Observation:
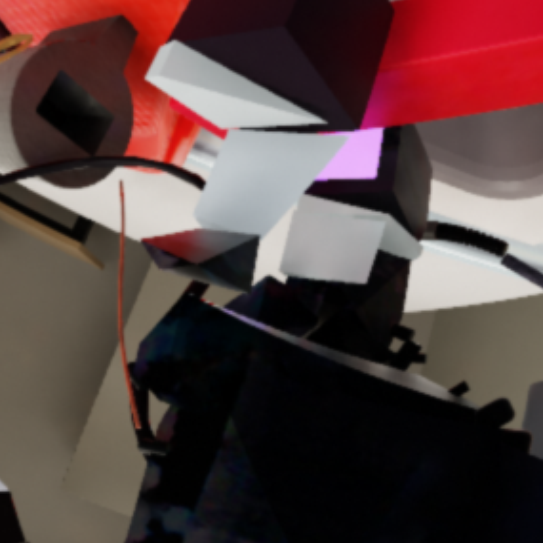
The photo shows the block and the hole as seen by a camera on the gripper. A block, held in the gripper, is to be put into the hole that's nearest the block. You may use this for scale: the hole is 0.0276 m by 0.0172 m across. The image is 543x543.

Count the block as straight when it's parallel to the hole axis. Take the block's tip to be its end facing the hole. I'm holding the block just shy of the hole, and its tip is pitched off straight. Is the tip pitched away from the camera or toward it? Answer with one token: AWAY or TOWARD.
TOWARD
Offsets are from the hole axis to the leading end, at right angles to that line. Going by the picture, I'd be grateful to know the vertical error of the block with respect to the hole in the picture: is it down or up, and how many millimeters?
Up, 3.1 mm
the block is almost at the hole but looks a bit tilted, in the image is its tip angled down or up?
its tip is angled down.
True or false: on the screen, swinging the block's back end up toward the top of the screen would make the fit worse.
True
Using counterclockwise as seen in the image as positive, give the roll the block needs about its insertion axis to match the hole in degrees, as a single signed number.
-11
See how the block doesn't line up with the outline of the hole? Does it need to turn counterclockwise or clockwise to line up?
clockwise
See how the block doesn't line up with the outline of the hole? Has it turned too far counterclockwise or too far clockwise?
counterclockwise
